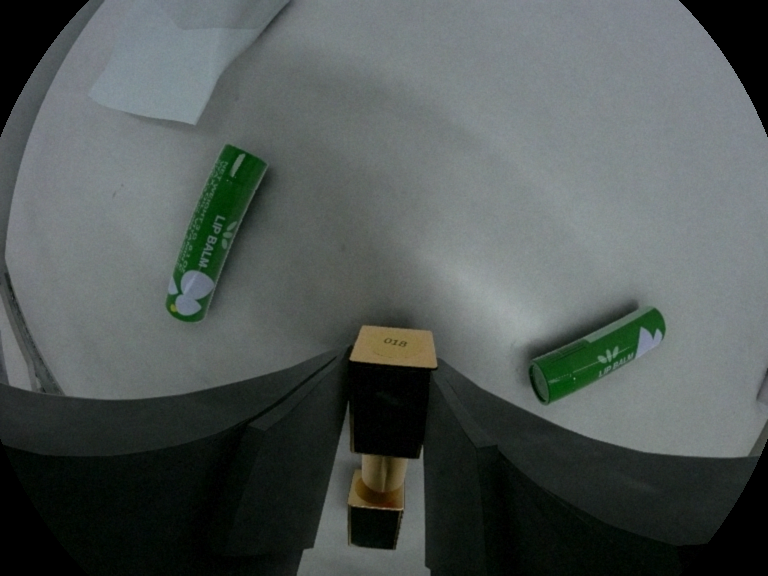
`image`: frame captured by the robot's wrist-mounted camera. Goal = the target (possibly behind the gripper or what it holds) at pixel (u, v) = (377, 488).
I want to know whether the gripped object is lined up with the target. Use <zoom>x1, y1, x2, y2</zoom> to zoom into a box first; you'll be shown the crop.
<zoom>300, 360, 490, 550</zoom>
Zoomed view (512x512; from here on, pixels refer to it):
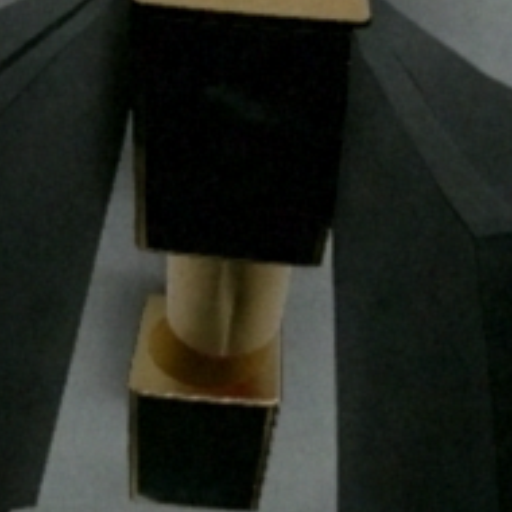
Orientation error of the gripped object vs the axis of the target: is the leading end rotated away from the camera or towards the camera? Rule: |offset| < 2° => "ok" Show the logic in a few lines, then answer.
If it were straight, the gripped object would be seen about 44° from end-on
It's seen about 34° from end-on
Its rear end leans 44 - 34 = 10° towards the camera, so its leading end points away from the camera
Answer: away
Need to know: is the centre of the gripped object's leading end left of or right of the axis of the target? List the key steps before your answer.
Leading end at (222, 329), target at (208, 344)
Gap along the axis ≈ 4.5 mm
Pushed straight in, it lands at (220, 347)
Its miss has a component of 12.3 px right
Scale that way ≈ 6.33 px/mm
Offset = 12.3 / 6.33 = 1.9 mm
Answer: right
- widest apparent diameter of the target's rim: 122 px
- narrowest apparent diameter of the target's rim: 82 px
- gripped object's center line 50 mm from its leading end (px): (245, 89)
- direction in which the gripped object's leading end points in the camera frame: [-0.06, 0.96, 0.28]
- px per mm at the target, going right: 6.3
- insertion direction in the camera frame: [-0.06, 0.99, 0.13]
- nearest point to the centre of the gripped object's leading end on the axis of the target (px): (210, 326)
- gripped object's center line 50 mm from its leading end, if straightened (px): (247, 55)
